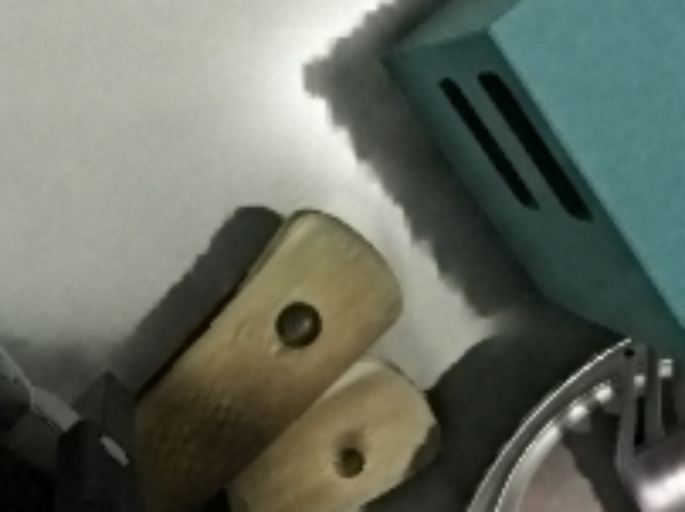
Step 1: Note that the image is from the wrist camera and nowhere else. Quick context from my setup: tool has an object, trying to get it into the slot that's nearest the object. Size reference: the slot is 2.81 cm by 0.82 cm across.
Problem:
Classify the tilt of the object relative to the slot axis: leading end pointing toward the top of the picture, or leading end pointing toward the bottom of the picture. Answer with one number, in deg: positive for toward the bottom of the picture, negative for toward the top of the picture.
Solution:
-8
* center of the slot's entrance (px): (489, 145)
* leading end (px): (368, 242)
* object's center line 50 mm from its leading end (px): (175, 439)
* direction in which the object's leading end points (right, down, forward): [0.69, -0.72, -0.08]
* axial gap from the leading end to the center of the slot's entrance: 26.0 mm
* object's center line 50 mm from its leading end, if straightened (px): (149, 411)
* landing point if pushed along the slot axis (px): (487, 150)
